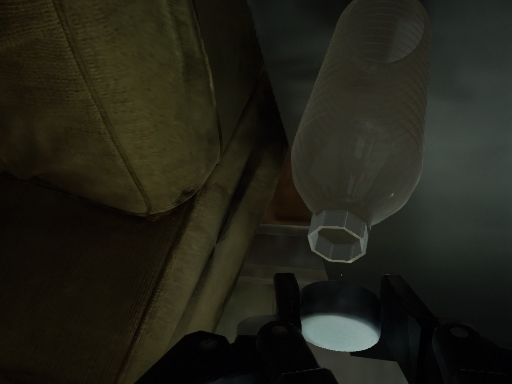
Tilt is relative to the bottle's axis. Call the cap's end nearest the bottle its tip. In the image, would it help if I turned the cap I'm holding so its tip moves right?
Yes

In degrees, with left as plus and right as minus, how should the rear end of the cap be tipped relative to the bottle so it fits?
+4°

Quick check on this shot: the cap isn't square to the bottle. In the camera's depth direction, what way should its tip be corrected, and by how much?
Away from the camera, 3°

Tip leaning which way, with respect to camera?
Toward the camera.

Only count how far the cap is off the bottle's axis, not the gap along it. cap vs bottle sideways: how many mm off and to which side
5 mm, right

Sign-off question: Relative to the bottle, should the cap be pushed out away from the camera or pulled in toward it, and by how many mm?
Out away from the camera, 2 mm

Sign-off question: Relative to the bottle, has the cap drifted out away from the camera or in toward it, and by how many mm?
In toward the camera, 2 mm

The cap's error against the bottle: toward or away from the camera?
Toward
